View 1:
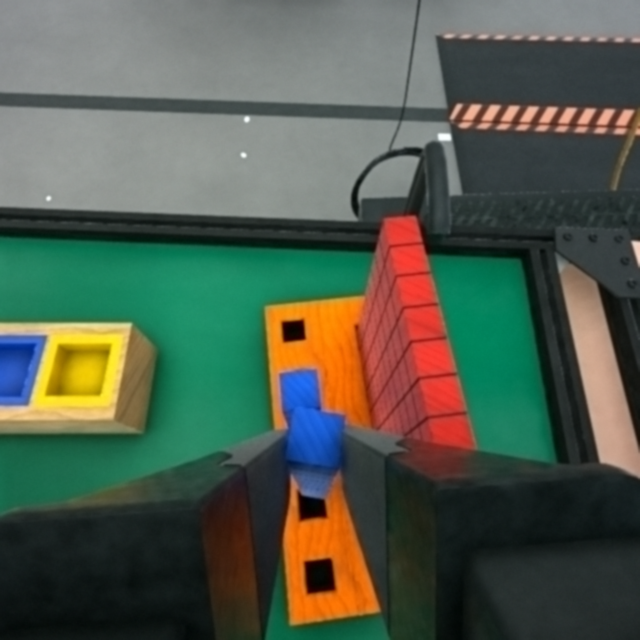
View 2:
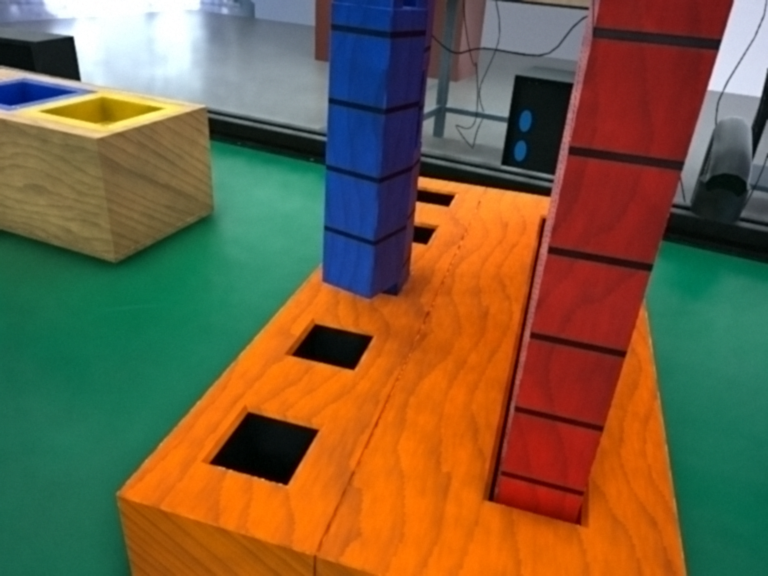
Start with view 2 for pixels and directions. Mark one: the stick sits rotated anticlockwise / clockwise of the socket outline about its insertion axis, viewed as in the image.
clockwise

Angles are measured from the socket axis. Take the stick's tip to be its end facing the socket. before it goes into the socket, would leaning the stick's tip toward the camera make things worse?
yes

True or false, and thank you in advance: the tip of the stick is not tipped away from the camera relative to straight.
True

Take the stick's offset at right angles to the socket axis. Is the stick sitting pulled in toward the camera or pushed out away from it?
Pushed out away from the camera, 8.2 mm.

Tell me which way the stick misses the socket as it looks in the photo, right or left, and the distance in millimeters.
Right, 6.2 millimeters

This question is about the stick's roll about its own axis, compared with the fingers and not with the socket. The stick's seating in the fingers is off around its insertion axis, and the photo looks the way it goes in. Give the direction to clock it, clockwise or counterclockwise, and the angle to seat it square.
counterclockwise, 13°
